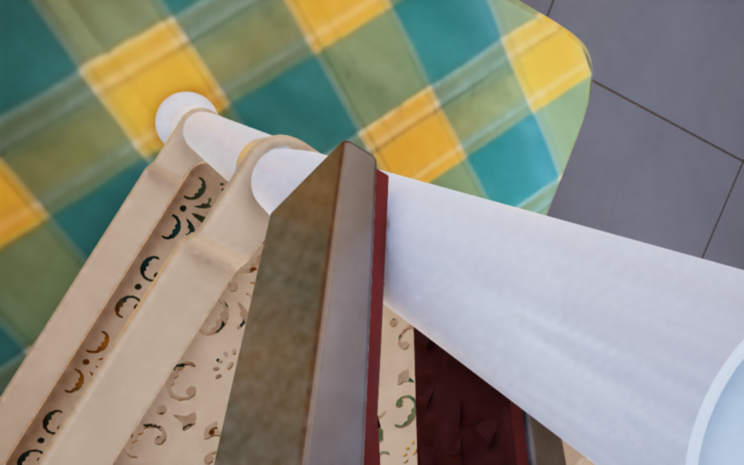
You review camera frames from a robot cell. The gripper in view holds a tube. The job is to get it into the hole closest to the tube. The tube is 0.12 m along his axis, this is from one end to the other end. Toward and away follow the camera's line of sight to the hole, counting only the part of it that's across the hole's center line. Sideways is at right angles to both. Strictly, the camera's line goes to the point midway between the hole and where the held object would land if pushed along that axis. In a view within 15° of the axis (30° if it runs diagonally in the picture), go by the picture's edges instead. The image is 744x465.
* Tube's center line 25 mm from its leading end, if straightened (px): [317, 202]
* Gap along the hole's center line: 0.0044 m
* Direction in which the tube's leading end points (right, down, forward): [-0.39, -0.20, 0.90]
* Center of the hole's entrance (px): [286, 180]
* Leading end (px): [283, 181]
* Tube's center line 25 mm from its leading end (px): [317, 198]
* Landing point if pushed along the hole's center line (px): [278, 178]

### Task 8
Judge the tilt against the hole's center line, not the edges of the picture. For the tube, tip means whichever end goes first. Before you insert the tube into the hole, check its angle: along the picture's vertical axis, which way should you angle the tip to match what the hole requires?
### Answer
Up

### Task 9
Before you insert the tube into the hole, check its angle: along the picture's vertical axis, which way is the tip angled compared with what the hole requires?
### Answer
Down

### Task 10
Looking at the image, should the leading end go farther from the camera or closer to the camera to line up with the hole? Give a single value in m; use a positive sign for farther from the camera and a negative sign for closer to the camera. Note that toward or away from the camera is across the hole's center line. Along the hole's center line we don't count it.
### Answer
0.0018

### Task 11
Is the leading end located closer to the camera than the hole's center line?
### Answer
Yes

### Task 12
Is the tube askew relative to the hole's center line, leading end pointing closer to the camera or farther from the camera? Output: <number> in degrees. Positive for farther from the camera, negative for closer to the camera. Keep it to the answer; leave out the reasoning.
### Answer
1
